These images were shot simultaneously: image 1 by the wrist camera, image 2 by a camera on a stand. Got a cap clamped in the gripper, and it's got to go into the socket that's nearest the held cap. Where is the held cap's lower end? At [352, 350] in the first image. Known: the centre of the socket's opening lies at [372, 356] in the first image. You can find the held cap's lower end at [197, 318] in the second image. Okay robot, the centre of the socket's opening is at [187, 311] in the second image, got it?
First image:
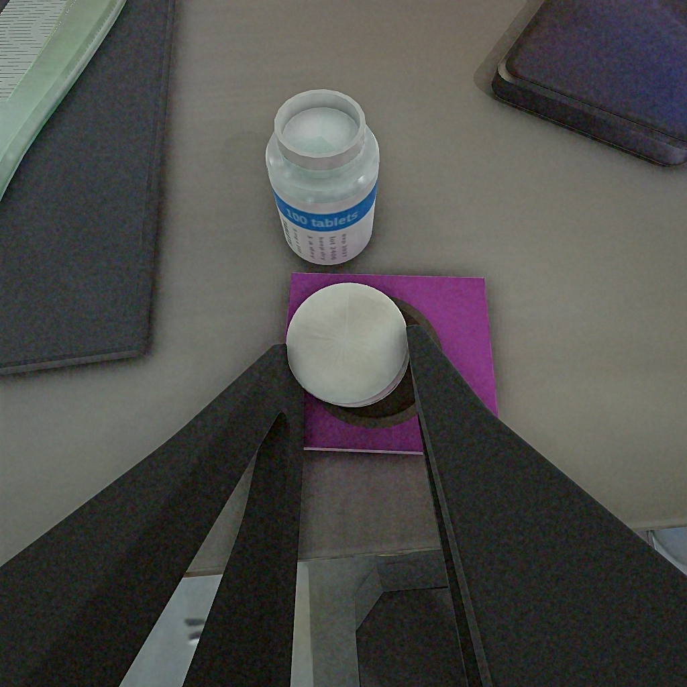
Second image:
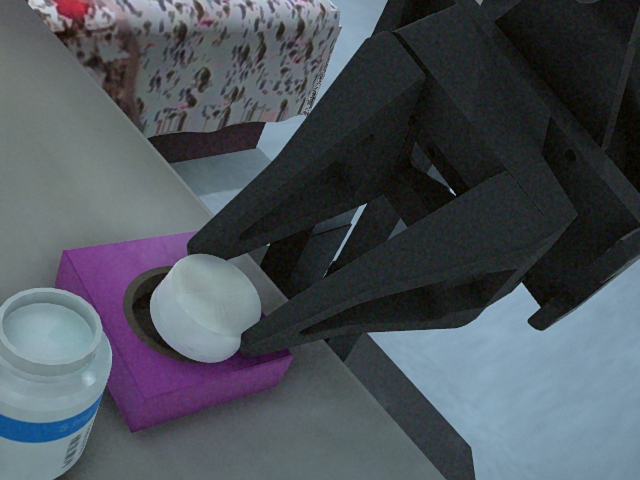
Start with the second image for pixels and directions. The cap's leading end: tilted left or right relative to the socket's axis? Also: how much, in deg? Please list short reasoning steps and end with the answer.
Leading end at [197, 318]
10 mm back along its center line: [214, 297]
If it were straight, that would be at [207, 293]
The difference has a component of 7.9 px right
At about 3.83 px/mm, that's 7.9 / 3.83 = 2.1 mm
Its upper end leans asin(2.1 / 10) = 12° that way, so its leading end points left
Final answer: 12° left
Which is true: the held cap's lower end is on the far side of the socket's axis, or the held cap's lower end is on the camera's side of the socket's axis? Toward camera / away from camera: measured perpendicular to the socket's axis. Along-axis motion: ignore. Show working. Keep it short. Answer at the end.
The second image: leading end at [197, 318], socket at [187, 311]
The first image: leading end at [352, 350], socket at [372, 356]
Let g be the gap along the axis, d the offset away from the second image's camera, and s the offset to the right in the second image
s ≈ 3.1 mm
In the second image it looks -0.8 mm out along the axis: 0.71 g + 0.71 d - 0.01 s = -0.8
In the first image it looks 0.5 mm out along the axis: 0.3 g - 0.53 d - 0.79 s = 0.5
Solving: g = 2.9 mm, d = -3.9 mm
Final answer: Camera's side
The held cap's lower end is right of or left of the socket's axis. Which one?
Right
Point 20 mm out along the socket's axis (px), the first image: [378, 327]
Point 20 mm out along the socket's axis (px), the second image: [208, 261]
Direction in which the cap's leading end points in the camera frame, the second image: [-0.55, 0.62, 0.56]
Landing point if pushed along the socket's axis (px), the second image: [194, 325]
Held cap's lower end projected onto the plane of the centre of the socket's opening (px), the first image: [352, 354]
